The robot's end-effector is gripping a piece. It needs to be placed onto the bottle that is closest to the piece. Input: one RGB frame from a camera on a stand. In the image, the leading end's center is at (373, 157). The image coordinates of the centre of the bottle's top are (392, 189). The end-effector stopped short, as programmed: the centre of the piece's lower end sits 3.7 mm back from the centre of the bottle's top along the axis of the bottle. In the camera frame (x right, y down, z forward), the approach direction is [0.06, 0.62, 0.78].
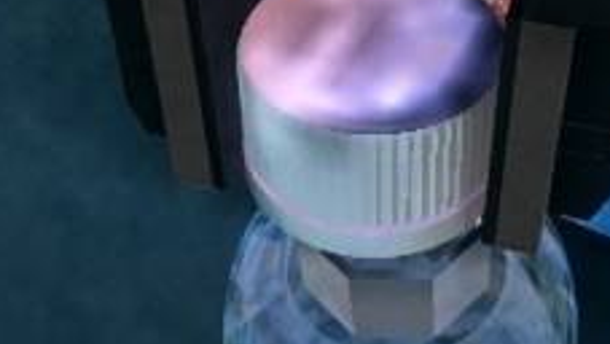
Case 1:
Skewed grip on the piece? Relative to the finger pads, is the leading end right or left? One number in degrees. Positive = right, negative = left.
0

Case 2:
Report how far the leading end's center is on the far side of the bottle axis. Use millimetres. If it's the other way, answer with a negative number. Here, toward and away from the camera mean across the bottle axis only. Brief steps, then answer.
Leading end at (373, 157), bottle at (392, 189)
Gap along the axis ≈ 3.7 mm
Pushed straight on, it lands at (374, 173)
Its miss has a component of 17.6 px away from the camera
Scale that way ≈ 6.66 px/mm
Offset = 17.6 / 6.66 = 2.6 mm
Answer: 2.6

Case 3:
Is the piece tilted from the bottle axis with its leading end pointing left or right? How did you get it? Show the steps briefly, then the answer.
Leading end at (373, 157)
20 mm back along its center line: (373, 37)
If it were straight, that would be at (366, 60)
The difference has a component of 8.6 px right
At about 8.79 px/mm, that's 8.6 / 8.79 = 1.0 mm
Its back end leans asin(1.0 / 20) = 3° that way, so its leading end points left
Answer: left

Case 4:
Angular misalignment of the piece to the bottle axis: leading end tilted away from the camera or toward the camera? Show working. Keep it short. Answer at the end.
If it were straight, the piece would be seen about 33° from end-on
It's seen about 43° from end-on
Its back end leans 43 - 33 = 10° away from the camera, so its leading end points toward the camera
Answer: toward
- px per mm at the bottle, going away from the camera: 6.7
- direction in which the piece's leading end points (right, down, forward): [0.01, 0.75, 0.66]
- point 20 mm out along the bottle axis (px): (387, 97)
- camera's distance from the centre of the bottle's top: 14.6 cm
